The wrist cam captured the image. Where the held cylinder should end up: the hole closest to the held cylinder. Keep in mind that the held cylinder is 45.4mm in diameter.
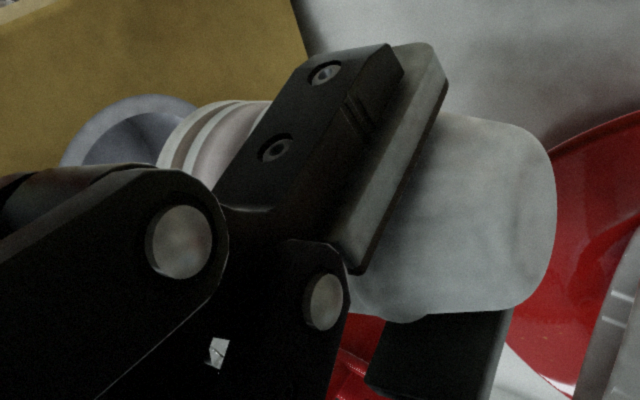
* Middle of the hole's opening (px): (157, 198)
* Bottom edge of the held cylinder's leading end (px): (216, 294)
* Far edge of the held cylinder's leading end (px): (297, 214)
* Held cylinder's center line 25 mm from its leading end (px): (314, 203)
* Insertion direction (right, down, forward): [-0.75, -0.15, 0.64]
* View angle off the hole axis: 34°
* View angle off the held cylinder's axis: 41°
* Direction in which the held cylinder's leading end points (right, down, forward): [-0.77, -0.05, 0.64]
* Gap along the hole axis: 31.5 mm
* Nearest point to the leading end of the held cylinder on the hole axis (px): (231, 217)
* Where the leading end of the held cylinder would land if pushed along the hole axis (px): (159, 181)
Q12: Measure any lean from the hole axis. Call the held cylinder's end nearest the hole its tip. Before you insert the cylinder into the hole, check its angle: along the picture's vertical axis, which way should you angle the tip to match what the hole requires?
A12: Up
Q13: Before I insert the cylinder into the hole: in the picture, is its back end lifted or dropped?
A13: Lifted
